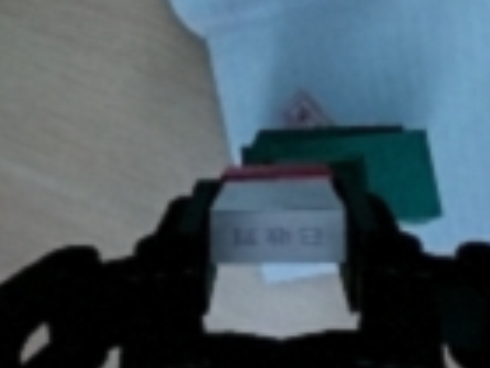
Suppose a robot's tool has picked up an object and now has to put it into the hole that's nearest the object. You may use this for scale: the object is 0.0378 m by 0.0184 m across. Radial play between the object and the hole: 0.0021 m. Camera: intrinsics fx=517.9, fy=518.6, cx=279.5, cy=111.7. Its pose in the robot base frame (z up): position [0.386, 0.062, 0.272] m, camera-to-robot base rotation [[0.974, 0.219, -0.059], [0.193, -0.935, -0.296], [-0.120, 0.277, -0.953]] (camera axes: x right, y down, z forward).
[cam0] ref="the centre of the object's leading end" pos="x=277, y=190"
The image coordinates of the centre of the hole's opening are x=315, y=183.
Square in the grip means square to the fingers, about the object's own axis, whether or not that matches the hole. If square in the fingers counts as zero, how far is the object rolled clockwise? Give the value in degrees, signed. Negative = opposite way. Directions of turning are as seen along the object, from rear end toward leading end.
0
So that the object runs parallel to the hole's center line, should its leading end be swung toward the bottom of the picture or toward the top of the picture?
Down
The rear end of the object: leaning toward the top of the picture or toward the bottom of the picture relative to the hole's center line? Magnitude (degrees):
Down, 21°
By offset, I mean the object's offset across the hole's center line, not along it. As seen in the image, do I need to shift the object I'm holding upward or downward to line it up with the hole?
upward
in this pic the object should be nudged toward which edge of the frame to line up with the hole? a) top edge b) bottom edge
a
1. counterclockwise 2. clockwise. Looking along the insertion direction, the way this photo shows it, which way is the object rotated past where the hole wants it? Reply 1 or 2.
2
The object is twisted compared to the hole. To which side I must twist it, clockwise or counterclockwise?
Counterclockwise
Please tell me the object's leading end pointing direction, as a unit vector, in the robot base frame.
[-0.07, -0.27, -0.96]
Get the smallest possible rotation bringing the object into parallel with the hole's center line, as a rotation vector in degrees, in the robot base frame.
[-21, -3, 3]
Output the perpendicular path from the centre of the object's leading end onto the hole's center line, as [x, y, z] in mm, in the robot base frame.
[14.2, 7.4, -5.4]
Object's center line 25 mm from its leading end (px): x=277, y=203
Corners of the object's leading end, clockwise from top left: x=226, y=166, x=327, y=164, x=327, y=213, x=226, y=215
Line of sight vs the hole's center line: 13°
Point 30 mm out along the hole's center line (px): x=323, y=165
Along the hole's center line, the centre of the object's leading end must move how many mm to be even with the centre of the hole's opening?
Hard to tell when looking along the axis: about 7 to 29 mm. A look from the side would settle it.
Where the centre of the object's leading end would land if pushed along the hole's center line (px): x=276, y=196
